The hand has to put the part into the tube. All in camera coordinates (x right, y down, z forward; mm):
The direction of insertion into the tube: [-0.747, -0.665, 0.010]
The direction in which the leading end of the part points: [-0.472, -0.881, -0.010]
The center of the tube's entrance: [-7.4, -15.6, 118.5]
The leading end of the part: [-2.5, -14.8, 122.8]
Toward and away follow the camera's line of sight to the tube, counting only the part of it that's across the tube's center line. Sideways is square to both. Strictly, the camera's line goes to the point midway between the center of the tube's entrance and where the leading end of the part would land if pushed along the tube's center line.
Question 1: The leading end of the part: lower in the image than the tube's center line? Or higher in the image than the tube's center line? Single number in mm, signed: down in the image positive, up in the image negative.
-2.3
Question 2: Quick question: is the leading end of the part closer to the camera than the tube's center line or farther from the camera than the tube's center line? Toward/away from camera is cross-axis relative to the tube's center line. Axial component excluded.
Farther
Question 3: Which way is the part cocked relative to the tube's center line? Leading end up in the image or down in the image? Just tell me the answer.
Up
